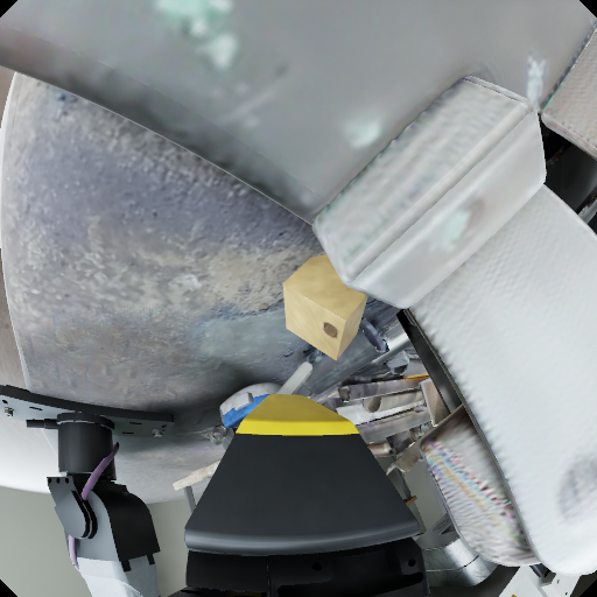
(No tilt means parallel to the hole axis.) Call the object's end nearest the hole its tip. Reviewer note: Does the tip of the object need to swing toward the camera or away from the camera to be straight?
The tip needs to swing 17° toward the camera.
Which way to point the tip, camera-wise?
Toward the camera.
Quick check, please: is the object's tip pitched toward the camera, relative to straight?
No
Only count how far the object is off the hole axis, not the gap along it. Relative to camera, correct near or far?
Far
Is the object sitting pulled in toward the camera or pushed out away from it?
Pulled in toward the camera, 5.1 mm.
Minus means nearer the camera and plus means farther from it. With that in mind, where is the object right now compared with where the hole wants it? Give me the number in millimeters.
-5.1 mm
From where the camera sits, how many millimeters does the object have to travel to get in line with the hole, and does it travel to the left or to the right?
3.2 mm, to the left
